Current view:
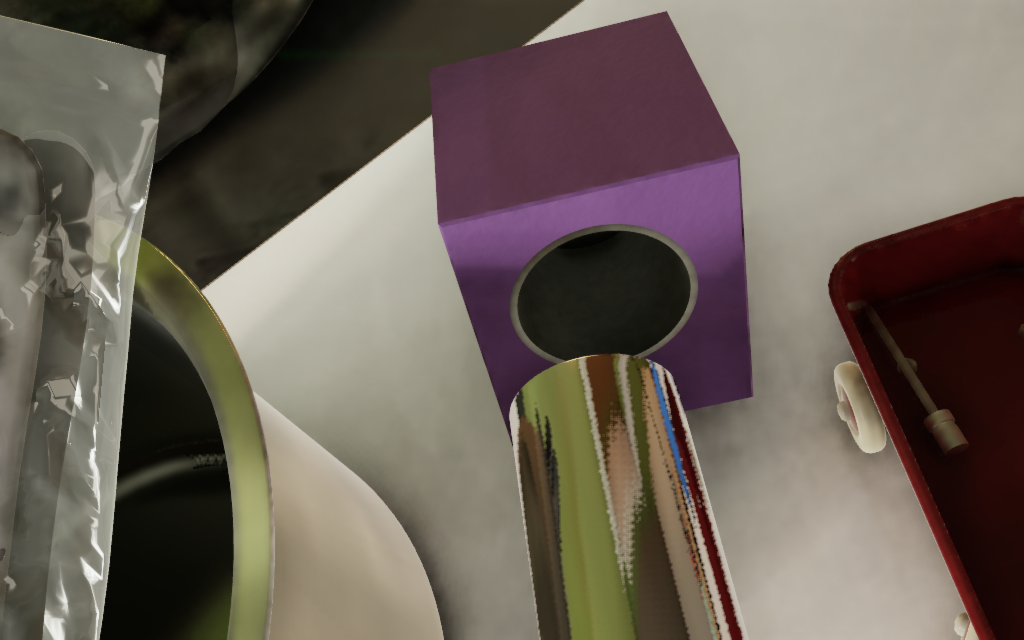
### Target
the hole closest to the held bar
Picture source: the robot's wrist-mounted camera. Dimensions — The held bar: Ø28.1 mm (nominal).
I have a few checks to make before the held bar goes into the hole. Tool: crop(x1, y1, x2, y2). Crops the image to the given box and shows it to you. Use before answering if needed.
crop(310, 70, 880, 640)
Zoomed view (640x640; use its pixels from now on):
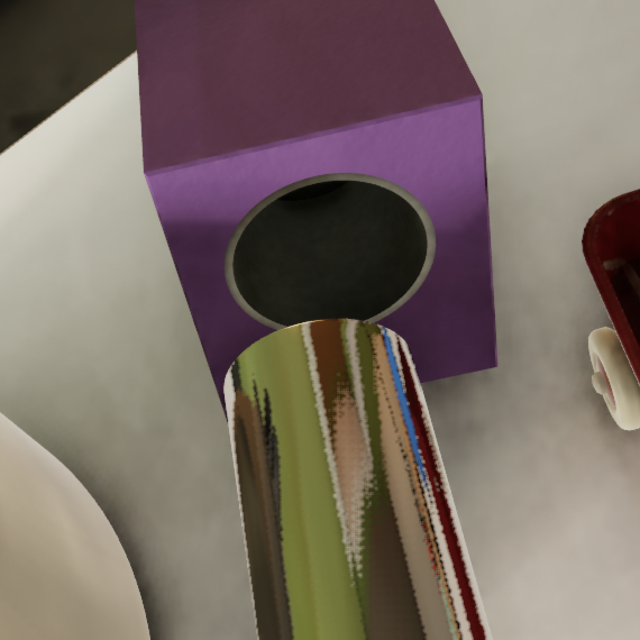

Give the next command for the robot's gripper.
Swing the held bar's rear end 8° toward the camera, pivoting on its leading end. Shift the held bar 5.9 mm right. Then push it straight in.

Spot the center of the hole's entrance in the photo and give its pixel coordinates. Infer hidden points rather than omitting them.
[330, 259]

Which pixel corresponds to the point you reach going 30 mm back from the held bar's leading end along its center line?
[357, 566]

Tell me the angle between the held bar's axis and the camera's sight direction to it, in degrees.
56°

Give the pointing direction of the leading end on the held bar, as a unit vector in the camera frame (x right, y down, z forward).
[-0.11, -0.76, 0.64]

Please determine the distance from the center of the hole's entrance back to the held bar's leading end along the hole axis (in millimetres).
24.2 mm

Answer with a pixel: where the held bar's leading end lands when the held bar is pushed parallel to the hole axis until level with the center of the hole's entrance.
[295, 268]

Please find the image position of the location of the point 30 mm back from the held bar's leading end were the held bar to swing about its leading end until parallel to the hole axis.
[355, 551]
